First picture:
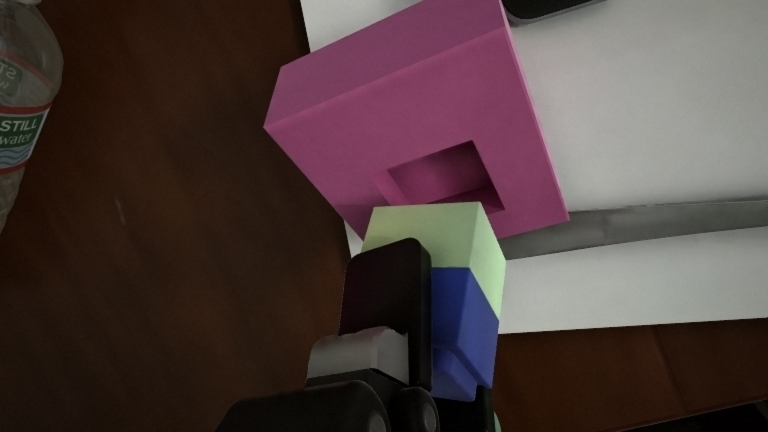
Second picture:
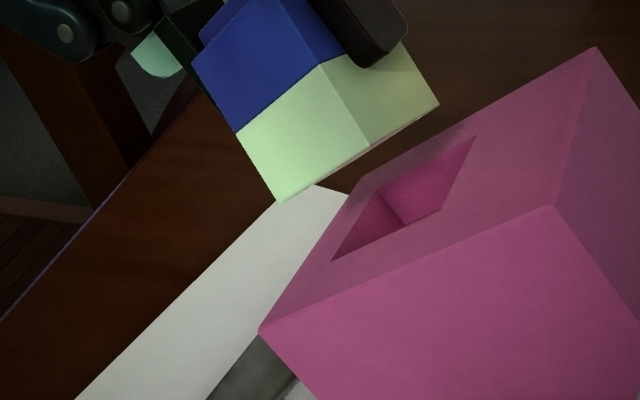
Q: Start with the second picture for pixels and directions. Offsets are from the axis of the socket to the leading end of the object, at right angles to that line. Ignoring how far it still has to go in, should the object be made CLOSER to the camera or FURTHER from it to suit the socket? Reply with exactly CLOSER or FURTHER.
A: CLOSER

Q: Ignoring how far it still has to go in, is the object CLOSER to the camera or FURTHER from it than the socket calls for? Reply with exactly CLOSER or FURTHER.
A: FURTHER

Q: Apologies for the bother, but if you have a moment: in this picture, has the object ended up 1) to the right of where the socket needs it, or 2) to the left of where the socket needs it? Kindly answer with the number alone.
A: 2

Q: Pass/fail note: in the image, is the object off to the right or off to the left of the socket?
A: Off to the left

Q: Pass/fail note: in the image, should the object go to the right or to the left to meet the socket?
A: To the right

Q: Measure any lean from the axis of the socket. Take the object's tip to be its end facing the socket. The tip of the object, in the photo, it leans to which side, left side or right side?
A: left

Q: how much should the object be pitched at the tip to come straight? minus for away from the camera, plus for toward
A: -13°

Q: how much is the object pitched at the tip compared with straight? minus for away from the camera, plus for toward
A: +13°

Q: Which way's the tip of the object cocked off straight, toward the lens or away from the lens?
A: Toward
